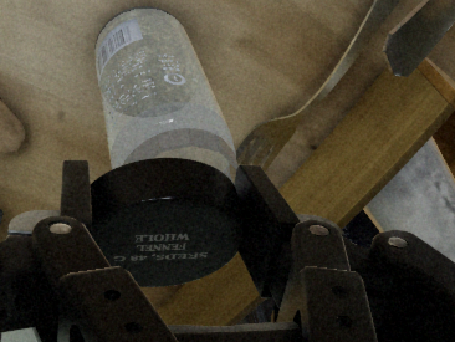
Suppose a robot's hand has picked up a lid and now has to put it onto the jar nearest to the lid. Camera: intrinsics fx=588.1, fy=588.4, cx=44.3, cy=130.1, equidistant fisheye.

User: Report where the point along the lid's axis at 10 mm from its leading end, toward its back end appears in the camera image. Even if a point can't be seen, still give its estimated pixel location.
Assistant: [160, 238]

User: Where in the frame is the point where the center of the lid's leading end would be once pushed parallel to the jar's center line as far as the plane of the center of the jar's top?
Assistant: [148, 164]

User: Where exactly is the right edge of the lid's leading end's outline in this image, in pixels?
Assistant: [238, 196]

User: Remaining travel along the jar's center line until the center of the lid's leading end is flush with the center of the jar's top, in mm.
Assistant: 21.0 mm

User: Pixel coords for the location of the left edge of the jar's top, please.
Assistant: [123, 206]

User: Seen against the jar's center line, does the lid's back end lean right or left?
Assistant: left

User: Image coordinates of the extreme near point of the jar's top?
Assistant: [171, 145]

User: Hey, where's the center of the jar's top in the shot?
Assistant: [182, 191]

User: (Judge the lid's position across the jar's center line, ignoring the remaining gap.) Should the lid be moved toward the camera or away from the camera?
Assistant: away from the camera

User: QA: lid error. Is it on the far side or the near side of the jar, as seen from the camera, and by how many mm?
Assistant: Near side, 15.7 mm

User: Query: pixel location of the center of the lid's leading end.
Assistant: [158, 209]

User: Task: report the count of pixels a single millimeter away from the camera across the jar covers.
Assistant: 2.1

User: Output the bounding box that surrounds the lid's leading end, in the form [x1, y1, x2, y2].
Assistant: [77, 157, 237, 252]

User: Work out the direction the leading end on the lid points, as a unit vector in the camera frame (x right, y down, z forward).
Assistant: [0.05, -0.73, 0.68]

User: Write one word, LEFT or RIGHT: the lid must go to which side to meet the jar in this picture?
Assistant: RIGHT

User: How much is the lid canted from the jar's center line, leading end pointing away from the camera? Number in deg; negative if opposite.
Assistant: -9
